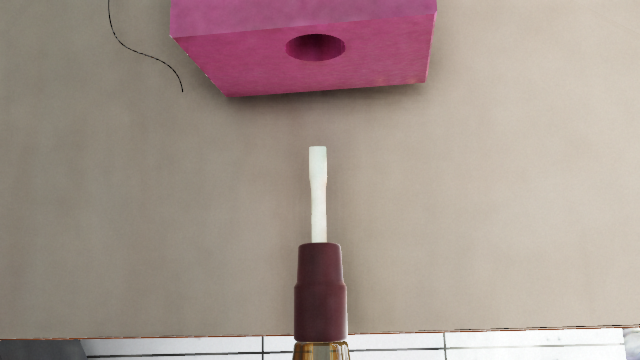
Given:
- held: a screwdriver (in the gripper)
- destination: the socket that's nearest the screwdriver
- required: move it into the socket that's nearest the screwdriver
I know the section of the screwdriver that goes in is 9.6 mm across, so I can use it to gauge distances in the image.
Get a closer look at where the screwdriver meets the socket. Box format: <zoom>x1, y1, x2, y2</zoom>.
<zoom>160, 0, 480, 320</zoom>
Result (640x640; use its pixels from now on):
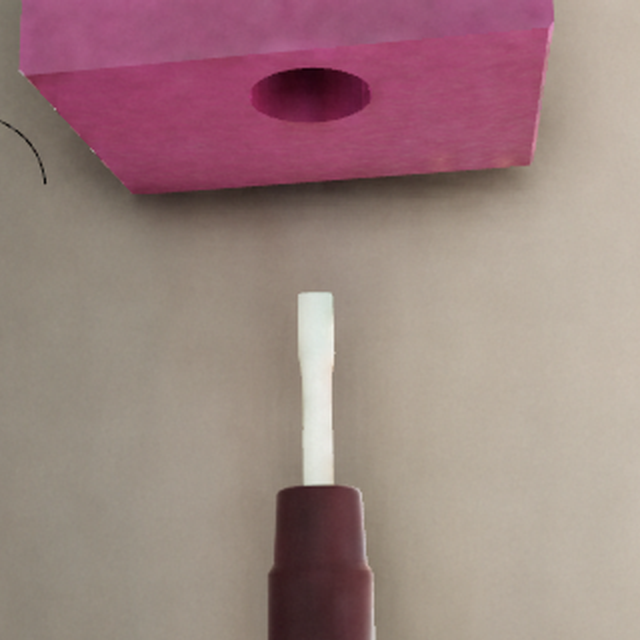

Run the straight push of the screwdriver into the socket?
No. Tilt the screwdriver's tail end 2 deg away from the camera, pivoting on its leading end. Shift the screwdriver 2.3 mm away from the camera. Then slide it straight in.

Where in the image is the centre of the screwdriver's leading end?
[315, 293]

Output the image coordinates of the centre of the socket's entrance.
[310, 96]

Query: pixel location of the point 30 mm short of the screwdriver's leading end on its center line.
[319, 564]

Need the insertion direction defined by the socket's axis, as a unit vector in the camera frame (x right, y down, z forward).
[-0.02, -0.98, 0.20]

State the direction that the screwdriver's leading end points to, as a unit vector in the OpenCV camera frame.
[-0.02, -0.97, 0.23]

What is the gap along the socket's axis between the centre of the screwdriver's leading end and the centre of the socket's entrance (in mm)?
25.0 mm

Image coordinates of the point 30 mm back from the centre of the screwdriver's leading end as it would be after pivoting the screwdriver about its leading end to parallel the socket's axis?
[321, 564]

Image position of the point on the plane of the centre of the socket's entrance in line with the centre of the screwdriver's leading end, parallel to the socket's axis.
[310, 88]
